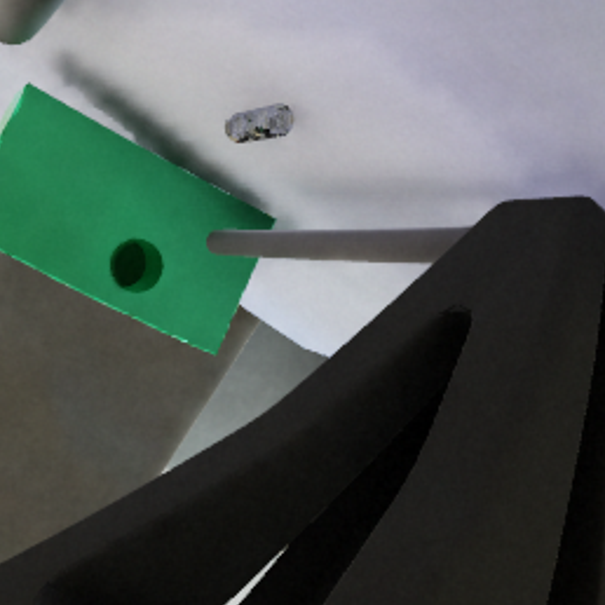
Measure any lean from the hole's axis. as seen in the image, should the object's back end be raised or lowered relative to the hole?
it should be lowered.
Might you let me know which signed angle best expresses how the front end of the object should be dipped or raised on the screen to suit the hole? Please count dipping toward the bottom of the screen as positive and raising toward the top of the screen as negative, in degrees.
-2°
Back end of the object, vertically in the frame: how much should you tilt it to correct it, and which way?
2°, down
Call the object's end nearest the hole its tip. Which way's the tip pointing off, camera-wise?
Toward the camera.
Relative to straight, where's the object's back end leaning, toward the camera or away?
It's leaning away from the camera.
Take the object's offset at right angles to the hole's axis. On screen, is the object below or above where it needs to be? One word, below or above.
above
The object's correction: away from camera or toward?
Toward the camera.
